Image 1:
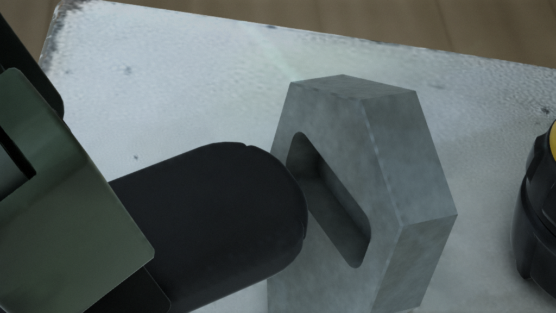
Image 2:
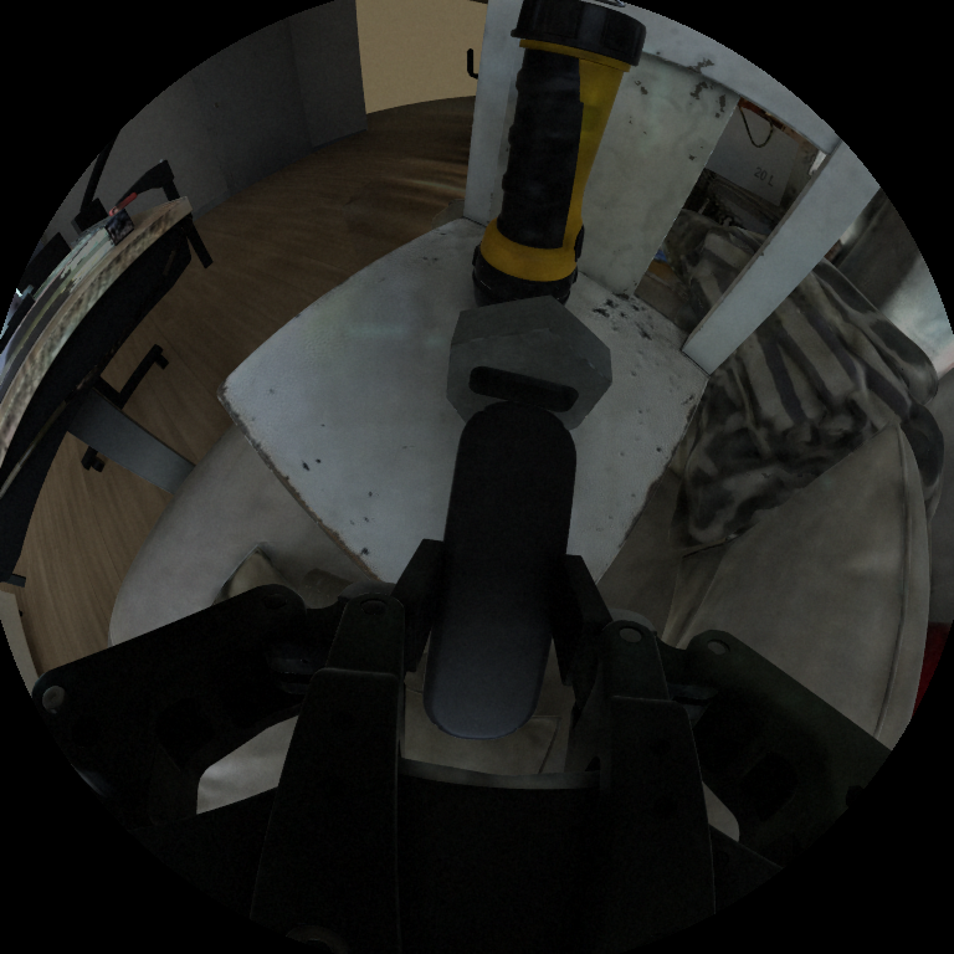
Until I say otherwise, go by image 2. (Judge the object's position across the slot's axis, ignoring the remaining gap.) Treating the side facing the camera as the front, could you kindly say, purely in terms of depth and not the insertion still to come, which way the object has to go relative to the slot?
Toward the back
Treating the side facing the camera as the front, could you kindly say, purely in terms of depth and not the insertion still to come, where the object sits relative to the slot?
In front of it
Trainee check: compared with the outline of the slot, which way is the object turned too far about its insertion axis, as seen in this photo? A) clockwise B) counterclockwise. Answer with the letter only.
A
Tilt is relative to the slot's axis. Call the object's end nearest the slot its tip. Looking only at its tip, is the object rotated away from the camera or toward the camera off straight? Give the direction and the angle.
Toward the camera, 13°
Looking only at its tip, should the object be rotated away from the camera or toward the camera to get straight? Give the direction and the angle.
Away from the camera, 13°
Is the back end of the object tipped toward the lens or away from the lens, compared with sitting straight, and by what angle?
Away from the lens, 13°
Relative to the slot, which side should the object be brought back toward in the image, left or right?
Left
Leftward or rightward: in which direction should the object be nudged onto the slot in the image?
Leftward
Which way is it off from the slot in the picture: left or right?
Right
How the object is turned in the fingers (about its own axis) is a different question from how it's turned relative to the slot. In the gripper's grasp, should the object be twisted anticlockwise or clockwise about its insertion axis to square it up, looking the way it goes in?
Anticlockwise
